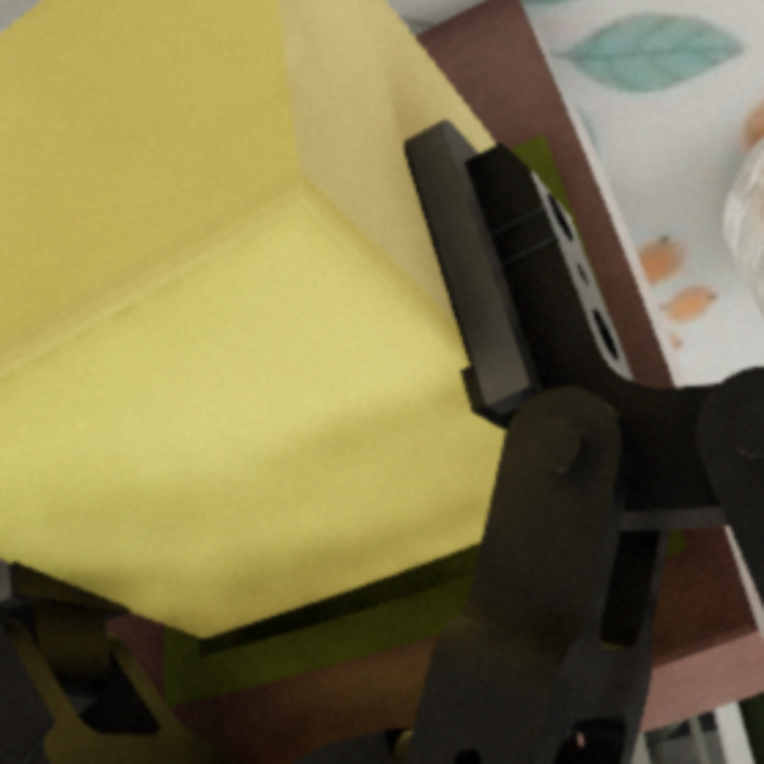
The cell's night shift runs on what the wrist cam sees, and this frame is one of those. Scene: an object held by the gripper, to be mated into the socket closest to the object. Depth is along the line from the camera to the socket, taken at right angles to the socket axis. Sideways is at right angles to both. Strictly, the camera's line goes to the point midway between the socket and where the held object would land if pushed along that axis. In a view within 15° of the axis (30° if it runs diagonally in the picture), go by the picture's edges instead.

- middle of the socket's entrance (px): (366, 408)
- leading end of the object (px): (357, 386)
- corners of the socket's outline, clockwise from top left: (193, 326), (516, 176), (622, 521), (199, 657)
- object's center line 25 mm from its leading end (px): (265, 316)
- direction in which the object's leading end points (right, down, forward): [0.53, 0.51, 0.68]
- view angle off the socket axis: 41°
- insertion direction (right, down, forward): [0.47, 0.56, 0.68]
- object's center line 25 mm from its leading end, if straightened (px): (274, 307)
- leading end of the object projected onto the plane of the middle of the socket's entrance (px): (387, 415)
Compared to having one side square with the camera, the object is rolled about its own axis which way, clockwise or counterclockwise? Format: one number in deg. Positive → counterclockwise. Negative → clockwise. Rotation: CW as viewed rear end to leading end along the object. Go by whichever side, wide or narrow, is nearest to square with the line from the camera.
-36
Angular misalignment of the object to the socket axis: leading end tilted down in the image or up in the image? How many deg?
up, 4°
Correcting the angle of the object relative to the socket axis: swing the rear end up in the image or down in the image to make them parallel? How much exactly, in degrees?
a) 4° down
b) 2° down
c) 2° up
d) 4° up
d
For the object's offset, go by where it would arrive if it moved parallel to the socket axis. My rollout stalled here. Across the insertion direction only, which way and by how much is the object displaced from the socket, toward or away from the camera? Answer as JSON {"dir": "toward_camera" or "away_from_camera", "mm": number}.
{"dir": "toward_camera", "mm": 4.6}
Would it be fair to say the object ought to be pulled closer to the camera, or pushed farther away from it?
pushed
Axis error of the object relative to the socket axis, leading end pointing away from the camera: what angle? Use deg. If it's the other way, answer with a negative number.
0
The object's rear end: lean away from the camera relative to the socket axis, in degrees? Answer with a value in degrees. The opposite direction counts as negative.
0
